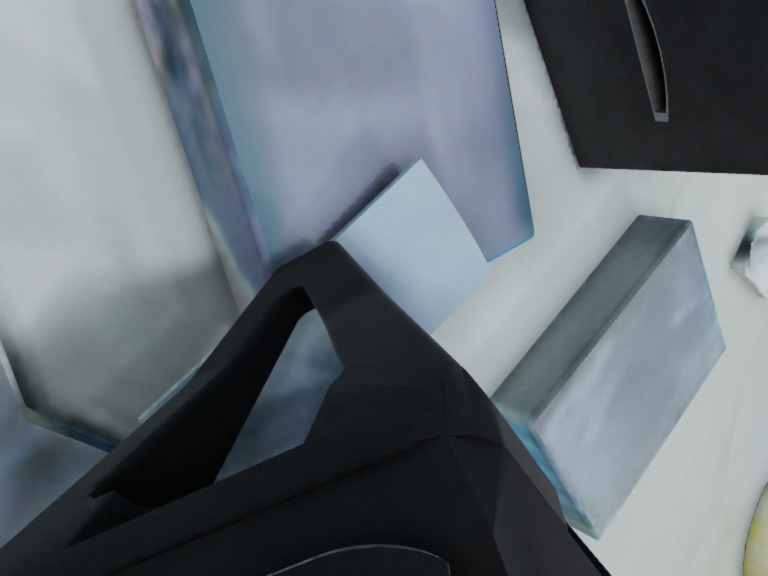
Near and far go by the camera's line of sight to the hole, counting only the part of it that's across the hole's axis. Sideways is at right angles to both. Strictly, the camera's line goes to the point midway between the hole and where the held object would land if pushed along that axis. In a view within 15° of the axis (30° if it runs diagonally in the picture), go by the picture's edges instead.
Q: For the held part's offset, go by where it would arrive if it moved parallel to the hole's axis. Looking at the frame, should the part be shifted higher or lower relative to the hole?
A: Lower
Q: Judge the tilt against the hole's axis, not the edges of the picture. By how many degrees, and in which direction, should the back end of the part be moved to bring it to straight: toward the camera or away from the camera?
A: 13°, toward the camera
